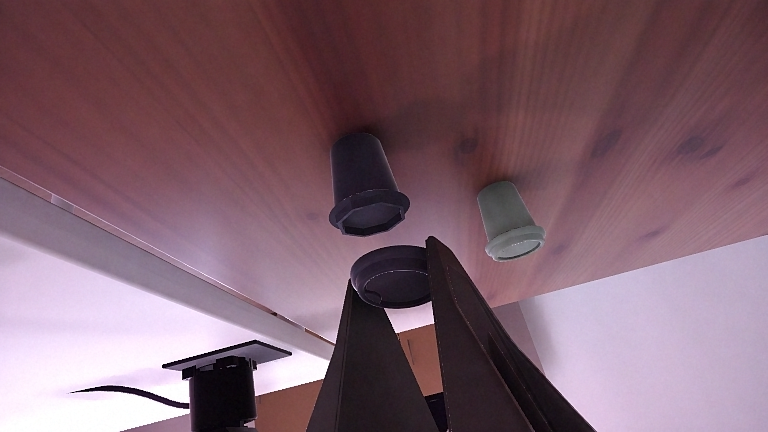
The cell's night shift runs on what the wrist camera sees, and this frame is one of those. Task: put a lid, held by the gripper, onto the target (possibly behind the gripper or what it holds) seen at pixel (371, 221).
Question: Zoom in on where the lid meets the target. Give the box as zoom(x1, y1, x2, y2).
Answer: zoom(300, 100, 540, 340)
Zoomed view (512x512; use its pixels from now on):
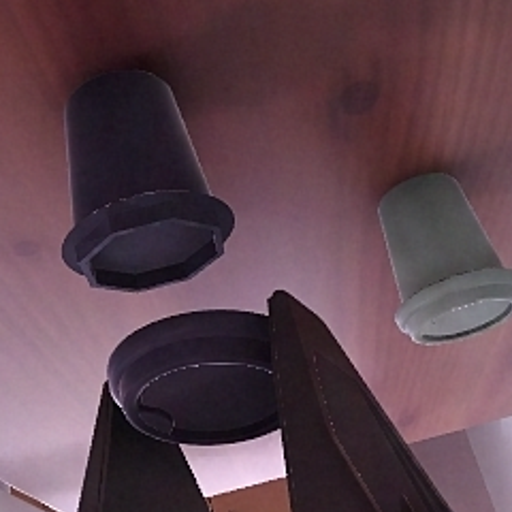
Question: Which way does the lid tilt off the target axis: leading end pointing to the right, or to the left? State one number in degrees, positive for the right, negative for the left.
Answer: 9
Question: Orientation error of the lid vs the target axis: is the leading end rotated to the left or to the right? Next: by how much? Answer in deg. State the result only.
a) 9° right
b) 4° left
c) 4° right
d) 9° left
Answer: a
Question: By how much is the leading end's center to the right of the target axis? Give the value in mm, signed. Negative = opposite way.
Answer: 6
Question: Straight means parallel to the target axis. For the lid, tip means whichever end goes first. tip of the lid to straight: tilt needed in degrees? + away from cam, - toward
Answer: -12°
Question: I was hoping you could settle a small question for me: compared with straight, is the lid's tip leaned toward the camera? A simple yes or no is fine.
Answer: No
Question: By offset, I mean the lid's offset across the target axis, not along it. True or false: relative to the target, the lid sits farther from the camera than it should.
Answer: False
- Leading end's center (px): (211, 368)
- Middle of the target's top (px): (152, 258)
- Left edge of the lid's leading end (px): (108, 378)
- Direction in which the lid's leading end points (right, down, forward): [-0.04, -0.78, 0.62]
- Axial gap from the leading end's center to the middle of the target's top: 30 mm
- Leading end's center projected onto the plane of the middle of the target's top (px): (175, 222)
